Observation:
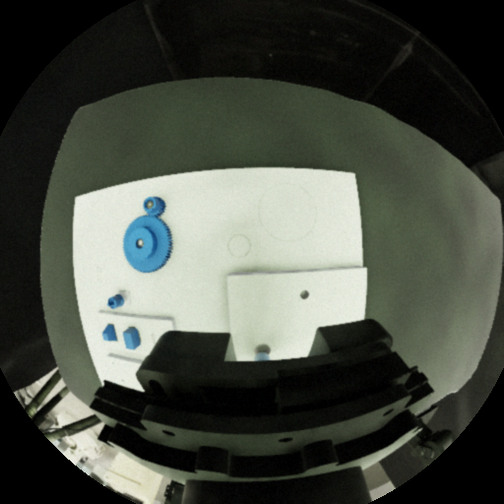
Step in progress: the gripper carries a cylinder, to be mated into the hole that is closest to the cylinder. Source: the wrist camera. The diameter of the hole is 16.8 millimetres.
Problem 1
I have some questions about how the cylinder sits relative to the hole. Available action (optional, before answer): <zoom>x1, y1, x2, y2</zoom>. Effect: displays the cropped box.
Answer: <zoom>220, 300, 320, 400</zoom>
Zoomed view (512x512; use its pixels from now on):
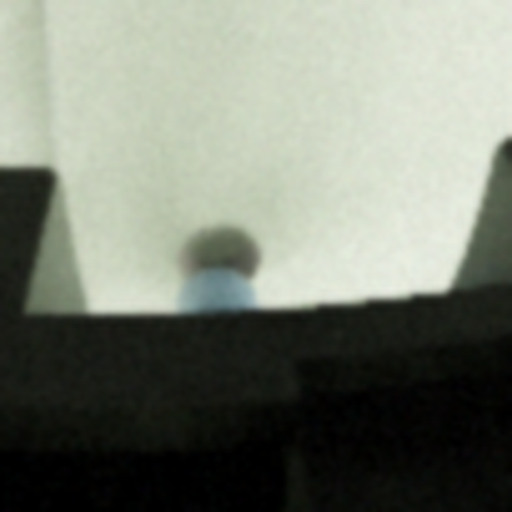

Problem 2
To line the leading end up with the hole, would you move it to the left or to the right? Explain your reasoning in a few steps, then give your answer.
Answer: Leading end at (216, 305), hole at (219, 260)
Gap along the axis ≈ 14.4 mm
Pushed straight in, it lands at (212, 268)
Its miss has a component of 8.4 px to the left
Scale that way ≈ 4.89 px/mm
Offset = 8.4 / 4.89 = 1.7 mm
Answer: right

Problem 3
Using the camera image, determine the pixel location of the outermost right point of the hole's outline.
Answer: (260, 254)

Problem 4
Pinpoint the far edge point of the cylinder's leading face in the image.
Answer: (221, 343)

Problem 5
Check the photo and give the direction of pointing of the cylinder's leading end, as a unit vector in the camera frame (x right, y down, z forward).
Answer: [0.02, 0.26, 0.96]
